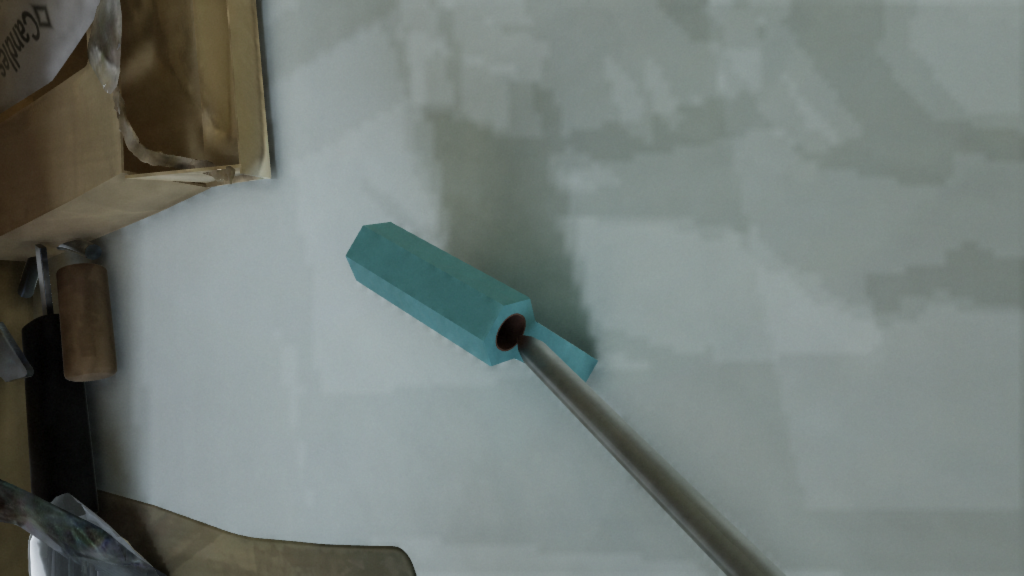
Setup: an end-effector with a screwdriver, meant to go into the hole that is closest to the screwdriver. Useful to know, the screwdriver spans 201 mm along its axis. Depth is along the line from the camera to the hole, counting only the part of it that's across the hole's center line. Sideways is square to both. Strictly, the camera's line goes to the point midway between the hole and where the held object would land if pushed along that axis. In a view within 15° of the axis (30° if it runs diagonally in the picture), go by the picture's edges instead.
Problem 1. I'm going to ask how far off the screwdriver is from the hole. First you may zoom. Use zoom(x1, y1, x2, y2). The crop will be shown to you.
zoom(480, 270, 620, 410)
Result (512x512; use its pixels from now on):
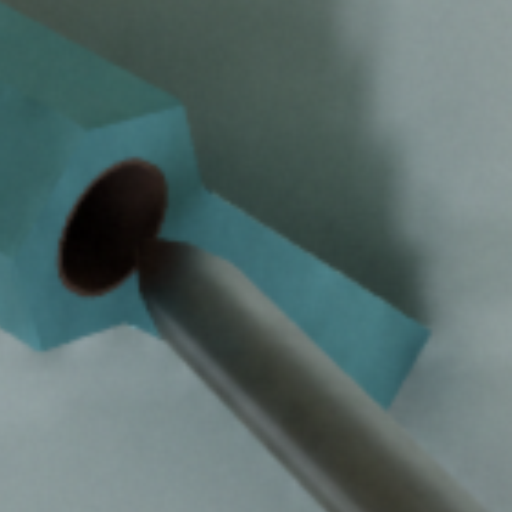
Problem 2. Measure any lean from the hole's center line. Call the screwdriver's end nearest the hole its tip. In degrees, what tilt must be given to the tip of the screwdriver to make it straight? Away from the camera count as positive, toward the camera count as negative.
-20°
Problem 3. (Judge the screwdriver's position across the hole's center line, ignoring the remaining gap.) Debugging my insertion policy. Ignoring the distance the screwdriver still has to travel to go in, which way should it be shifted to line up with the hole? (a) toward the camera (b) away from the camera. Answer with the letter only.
a
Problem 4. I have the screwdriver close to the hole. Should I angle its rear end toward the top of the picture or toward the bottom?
Top
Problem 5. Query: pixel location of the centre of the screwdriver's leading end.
[145, 248]
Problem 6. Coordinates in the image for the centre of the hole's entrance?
[113, 228]
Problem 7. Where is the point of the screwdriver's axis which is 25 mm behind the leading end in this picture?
[339, 448]
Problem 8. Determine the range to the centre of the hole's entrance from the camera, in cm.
17.5 cm
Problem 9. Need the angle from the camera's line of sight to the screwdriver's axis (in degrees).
38 degrees
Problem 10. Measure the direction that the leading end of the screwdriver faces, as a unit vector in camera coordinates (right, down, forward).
[-0.42, -0.39, 0.82]
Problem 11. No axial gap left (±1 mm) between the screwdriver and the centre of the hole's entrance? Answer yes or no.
yes
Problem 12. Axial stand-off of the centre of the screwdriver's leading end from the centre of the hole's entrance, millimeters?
0.5 mm
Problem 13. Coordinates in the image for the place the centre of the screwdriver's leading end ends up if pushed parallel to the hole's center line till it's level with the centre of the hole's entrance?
[140, 245]
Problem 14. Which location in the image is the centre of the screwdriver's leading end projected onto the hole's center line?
[118, 231]
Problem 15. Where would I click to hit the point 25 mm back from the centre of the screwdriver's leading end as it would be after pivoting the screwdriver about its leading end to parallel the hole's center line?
[462, 436]
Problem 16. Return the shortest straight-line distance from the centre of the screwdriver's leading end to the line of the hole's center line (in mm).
3.6 mm
